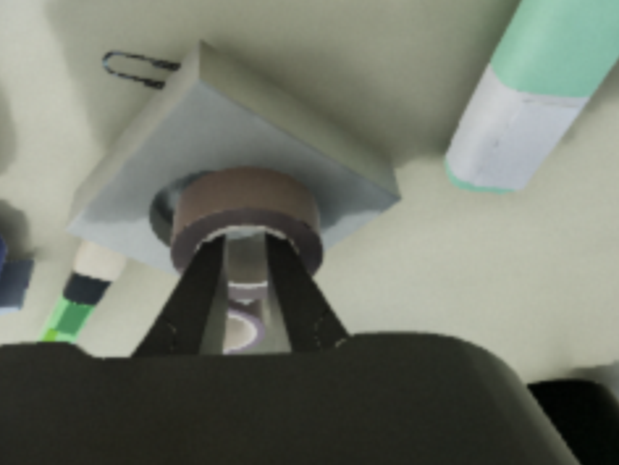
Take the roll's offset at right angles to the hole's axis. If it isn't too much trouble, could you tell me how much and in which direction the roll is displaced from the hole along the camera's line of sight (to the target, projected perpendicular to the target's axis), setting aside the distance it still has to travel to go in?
3.5 mm toward the camera

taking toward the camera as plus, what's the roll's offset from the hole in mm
+3.5 mm

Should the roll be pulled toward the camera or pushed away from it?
pushed

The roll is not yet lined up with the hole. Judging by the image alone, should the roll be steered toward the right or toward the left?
Toward the left

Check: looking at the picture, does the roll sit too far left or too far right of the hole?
Too far right

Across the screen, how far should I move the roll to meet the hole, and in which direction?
7.3 mm to the left
